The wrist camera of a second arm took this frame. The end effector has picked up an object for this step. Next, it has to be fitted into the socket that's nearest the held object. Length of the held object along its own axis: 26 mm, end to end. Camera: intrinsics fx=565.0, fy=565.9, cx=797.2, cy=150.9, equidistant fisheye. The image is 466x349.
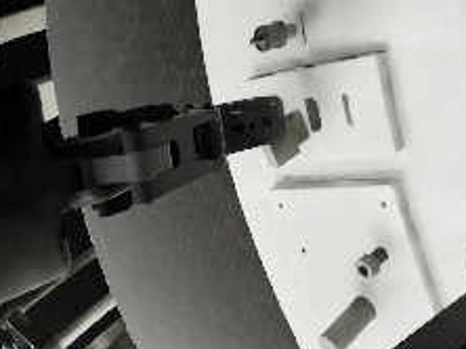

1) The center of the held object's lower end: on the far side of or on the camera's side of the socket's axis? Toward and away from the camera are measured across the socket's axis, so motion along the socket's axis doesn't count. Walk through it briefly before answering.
Leading end at (302, 124), socket at (313, 114)
Gap along the axis ≈ 6.2 mm
Pushed straight in, it lands at (310, 120)
Its miss has a component of 5.5 px away from the camera
Scale that way ≈ 1.17 px/mm
Offset = 5.5 / 1.17 = 4.7 mm
Answer: Far side
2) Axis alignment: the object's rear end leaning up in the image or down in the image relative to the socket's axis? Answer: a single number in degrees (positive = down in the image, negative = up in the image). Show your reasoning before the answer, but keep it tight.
Leading end at (302, 124)
20 mm back along its center line: (274, 142)
If it were straight, that would be at (277, 136)
The difference has a component of 4.2 px down in the image
At about 2.01 px/mm, that's 4.2 / 2.01 = 2.1 mm
Its rear end leans asin(2.1 / 20) = 6° that way, so its leading end points up in the image
Answer: 6
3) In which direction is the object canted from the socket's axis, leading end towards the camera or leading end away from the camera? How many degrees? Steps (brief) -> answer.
Leading end at (302, 124)
20 mm back along its center line: (274, 142)
If it were straight, that would be at (277, 136)
The difference has a component of 6.0 px away from the camera
At about 1.12 px/mm, that's 6.0 / 1.12 = 5.4 mm
Its rear end leans asin(5.4 / 20) = 16° that way, so its leading end points towards the camera
Answer: Towards, 16°
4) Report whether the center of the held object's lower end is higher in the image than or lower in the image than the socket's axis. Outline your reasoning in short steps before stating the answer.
Leading end at (302, 124), socket at (313, 114)
Gap along the axis ≈ 6.2 mm
Pushed straight in, it lands at (310, 120)
Its miss has a component of 4.1 px down in the image
Scale that way ≈ 1.89 px/mm
Offset = 4.1 / 1.89 = 2.2 mm
Answer: Lower
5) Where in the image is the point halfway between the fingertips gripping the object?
(262, 119)
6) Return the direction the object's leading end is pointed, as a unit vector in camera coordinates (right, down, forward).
[0.19, -0.48, 0.86]
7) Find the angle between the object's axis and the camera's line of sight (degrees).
65°
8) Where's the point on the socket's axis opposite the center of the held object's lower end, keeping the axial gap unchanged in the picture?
(306, 118)
